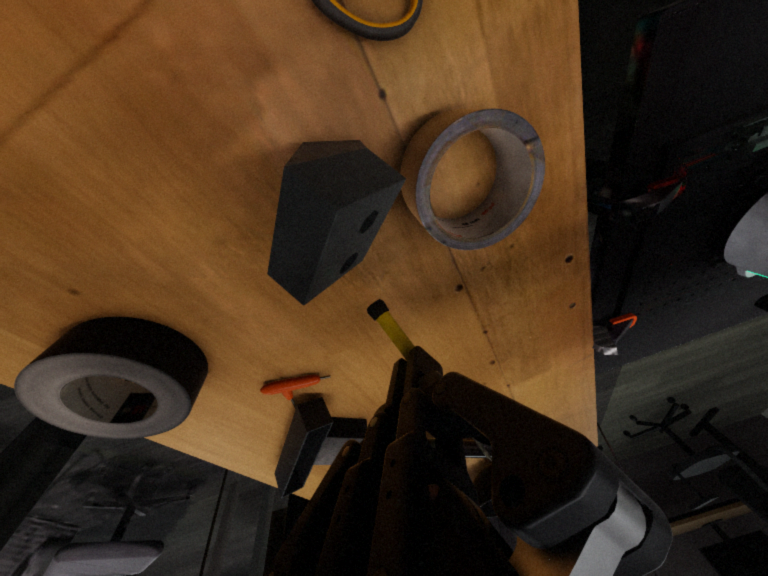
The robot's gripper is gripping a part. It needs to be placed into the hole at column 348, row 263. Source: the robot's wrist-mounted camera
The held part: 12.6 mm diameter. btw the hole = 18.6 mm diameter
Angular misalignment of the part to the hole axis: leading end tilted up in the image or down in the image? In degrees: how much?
12° up
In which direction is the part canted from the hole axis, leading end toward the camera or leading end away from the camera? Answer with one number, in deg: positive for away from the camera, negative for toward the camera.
7
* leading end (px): [373, 304]
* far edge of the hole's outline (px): [351, 265]
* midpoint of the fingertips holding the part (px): [418, 364]
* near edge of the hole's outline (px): [346, 260]
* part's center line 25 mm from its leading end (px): [397, 336]
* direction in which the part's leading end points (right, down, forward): [-0.60, -0.77, 0.21]
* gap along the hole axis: 32.4 mm
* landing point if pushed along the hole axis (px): [335, 272]
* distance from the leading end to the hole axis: 15.7 mm
